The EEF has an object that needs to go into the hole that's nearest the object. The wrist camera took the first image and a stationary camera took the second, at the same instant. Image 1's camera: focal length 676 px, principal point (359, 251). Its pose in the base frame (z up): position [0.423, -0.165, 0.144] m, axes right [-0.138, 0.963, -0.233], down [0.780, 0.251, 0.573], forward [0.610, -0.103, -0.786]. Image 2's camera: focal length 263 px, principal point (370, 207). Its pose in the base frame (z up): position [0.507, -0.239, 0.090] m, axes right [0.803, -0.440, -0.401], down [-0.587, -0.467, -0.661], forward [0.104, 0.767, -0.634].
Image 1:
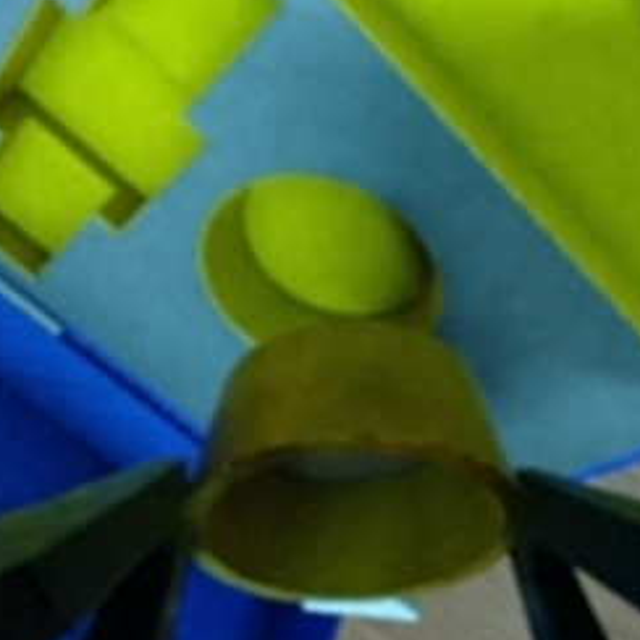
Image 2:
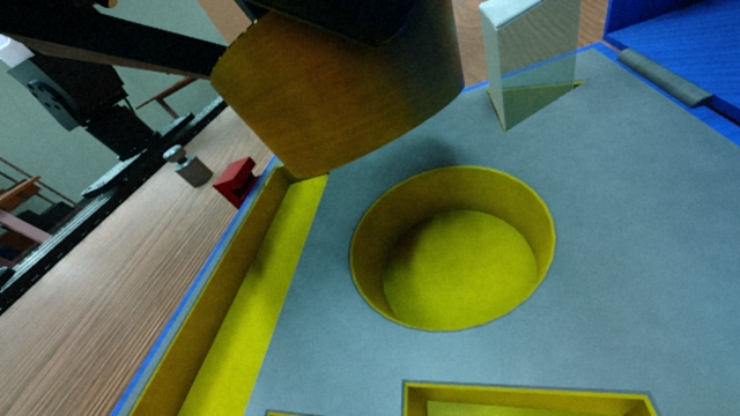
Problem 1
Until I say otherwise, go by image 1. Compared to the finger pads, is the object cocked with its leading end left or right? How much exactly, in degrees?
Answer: 0°
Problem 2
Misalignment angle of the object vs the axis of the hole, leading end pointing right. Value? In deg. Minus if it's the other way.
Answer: -16
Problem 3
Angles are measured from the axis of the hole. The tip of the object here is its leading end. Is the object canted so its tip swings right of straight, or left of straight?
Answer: Left
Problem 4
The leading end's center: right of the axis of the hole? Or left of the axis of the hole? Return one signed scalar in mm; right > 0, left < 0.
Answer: 16
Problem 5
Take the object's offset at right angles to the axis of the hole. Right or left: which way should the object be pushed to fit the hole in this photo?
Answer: It should be pushed to the left.
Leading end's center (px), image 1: (349, 405)
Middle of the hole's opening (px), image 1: (316, 286)
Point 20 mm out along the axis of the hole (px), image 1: (290, 344)
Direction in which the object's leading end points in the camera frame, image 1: [-0.03, -0.67, 0.75]
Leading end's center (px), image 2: (373, 129)
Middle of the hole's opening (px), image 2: (436, 229)
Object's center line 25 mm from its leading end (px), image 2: (326, 34)
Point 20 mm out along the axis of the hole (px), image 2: (417, 181)
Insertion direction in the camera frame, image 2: [0.40, 0.66, 0.63]
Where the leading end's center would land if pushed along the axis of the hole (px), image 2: (408, 204)
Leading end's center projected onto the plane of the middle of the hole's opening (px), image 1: (382, 305)
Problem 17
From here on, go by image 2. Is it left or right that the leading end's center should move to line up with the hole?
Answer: Right
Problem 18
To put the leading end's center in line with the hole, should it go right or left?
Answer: Right
